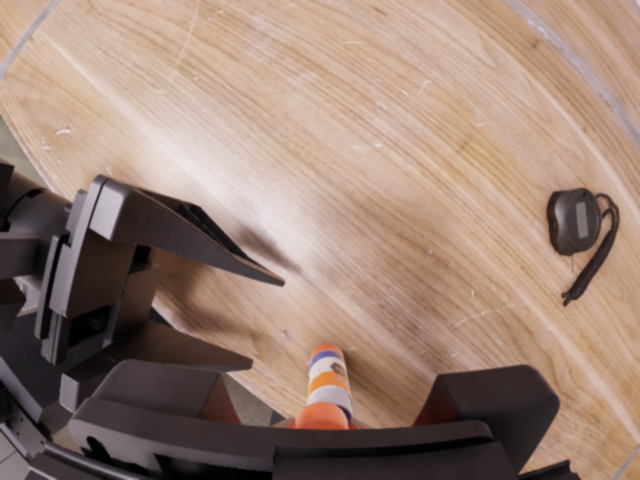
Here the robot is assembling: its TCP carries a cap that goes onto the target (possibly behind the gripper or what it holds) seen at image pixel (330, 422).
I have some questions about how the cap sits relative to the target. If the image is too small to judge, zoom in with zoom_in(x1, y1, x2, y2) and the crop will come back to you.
zoom_in(260, 360, 380, 480)
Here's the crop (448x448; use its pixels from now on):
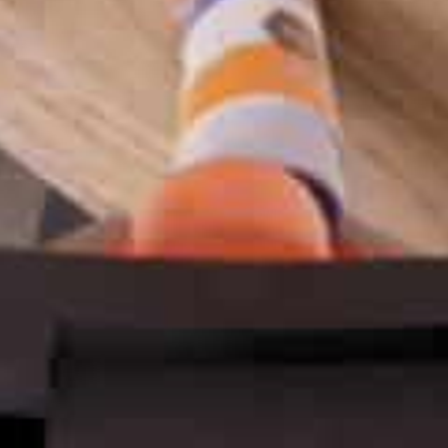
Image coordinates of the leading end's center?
(230, 242)
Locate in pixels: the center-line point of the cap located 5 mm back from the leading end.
(230, 256)
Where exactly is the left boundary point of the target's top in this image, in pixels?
(178, 235)
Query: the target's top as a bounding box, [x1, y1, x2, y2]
[179, 161, 350, 298]
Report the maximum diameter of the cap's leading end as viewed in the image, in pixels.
194 px
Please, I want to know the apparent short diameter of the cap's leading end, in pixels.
168 px
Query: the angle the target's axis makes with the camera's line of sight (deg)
33.0°
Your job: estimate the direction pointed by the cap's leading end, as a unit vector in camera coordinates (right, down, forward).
[0.00, 0.15, 0.99]
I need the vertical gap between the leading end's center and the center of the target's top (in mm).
5.0 mm
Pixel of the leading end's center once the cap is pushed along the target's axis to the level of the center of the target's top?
(230, 223)
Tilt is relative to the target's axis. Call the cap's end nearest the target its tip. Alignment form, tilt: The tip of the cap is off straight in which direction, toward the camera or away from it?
The tip is off straight by 9.9° away from the camera.
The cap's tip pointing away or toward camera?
away
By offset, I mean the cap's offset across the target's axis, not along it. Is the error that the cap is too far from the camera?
No
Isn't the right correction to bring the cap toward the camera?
No
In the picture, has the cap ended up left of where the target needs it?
Yes
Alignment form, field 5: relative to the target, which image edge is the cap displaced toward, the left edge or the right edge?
Left edge
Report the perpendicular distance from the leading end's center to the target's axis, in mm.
5.3 mm
